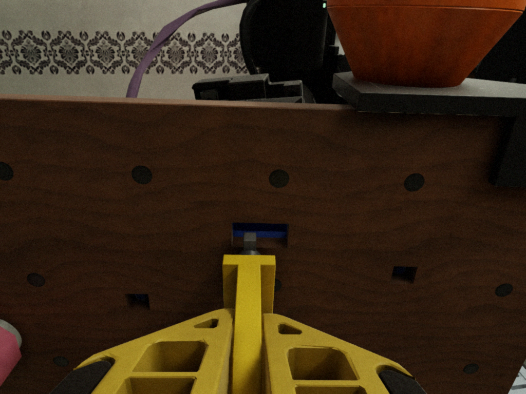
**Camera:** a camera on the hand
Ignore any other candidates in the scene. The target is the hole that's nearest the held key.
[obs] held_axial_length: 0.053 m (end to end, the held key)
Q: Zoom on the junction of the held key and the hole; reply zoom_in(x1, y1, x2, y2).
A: zoom_in(100, 104, 390, 394)
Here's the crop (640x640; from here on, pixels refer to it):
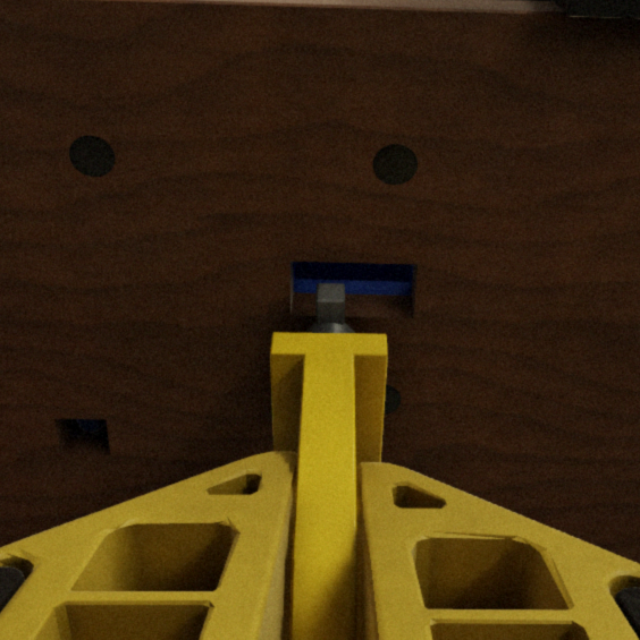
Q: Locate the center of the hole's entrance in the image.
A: [353, 290]
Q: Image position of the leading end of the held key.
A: [330, 325]
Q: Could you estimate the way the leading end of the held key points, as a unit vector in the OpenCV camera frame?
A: [-0.02, -0.54, 0.84]
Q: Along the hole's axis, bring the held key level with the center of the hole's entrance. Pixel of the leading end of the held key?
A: [330, 319]
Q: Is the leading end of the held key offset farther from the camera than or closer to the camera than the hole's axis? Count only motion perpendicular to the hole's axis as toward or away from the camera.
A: farther
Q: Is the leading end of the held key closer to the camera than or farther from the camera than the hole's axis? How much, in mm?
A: farther, 5.3 mm
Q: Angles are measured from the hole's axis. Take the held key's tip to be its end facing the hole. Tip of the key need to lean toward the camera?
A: No
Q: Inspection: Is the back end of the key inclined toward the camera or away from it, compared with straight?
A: The back end is inclined 6° away from the camera.
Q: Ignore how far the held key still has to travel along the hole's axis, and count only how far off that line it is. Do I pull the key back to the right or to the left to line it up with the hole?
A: right
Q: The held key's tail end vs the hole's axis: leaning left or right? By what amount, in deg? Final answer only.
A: right, 1°
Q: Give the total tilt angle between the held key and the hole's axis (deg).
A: 6°
